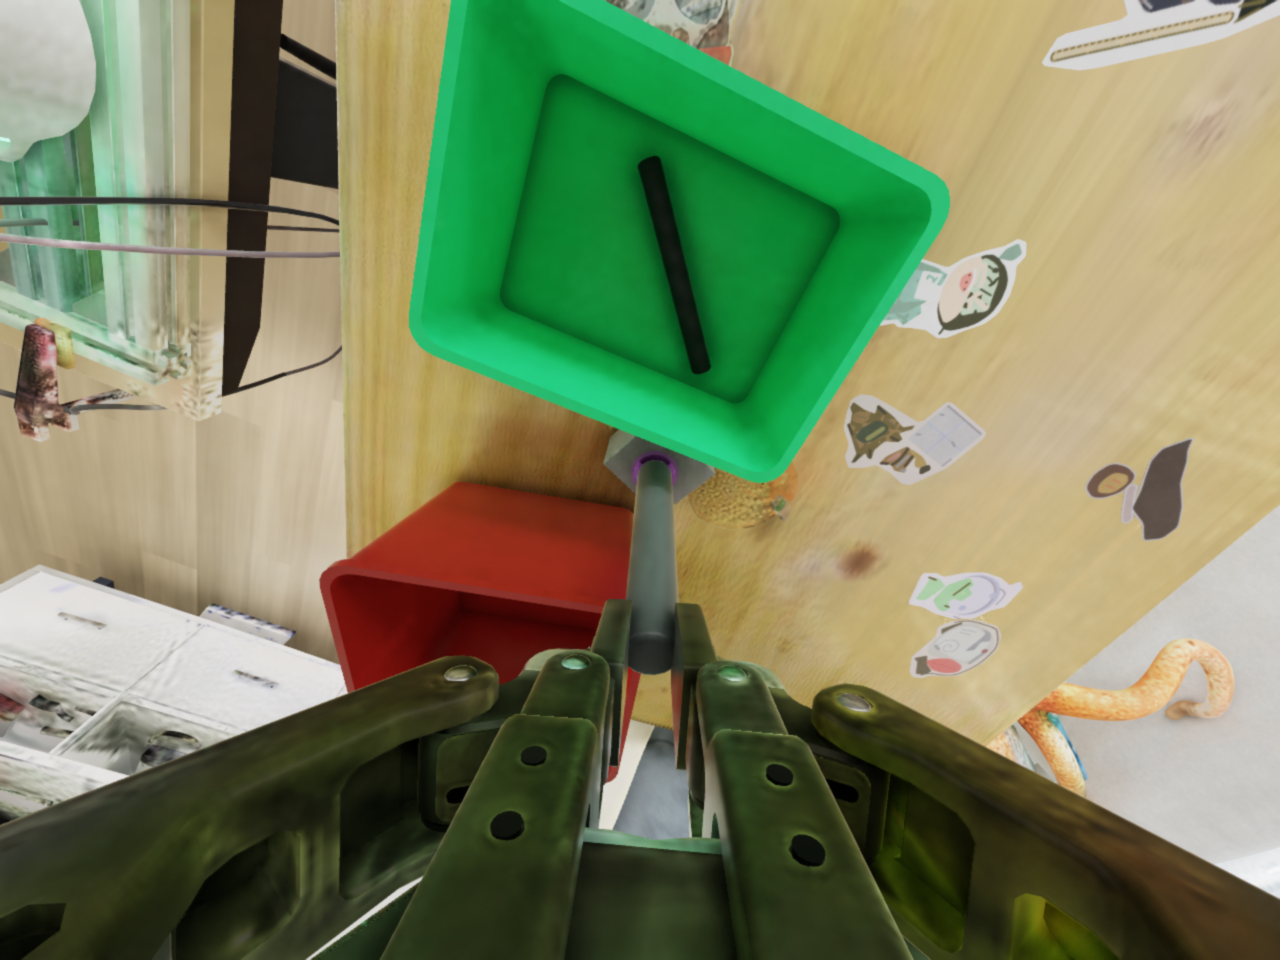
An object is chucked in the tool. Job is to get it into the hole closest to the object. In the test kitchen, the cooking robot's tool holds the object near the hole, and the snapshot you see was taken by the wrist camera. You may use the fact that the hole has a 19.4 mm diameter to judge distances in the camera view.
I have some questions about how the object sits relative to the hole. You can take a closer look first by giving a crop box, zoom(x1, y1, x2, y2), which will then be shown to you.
zoom(610, 410, 740, 540)
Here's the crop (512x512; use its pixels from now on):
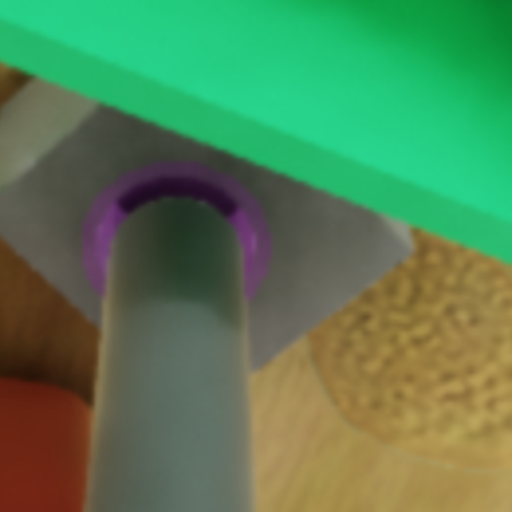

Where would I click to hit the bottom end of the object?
(176, 252)

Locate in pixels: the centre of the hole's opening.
(175, 248)

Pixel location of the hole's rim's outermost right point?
(255, 251)

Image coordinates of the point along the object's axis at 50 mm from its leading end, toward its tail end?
(170, 492)

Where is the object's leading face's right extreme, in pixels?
(243, 254)

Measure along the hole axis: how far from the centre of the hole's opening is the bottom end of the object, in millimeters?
8.2 mm

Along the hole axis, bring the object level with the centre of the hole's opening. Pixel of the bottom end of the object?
(177, 220)

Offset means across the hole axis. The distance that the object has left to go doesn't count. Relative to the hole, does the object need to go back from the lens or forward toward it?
Back from the lens, 3.8 mm.

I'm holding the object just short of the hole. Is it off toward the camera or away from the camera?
It's off toward the camera.

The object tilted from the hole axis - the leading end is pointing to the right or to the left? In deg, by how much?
0°

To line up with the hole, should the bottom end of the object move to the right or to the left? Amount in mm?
left, 0.1 mm

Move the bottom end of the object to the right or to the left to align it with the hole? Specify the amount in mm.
left, 0.1 mm
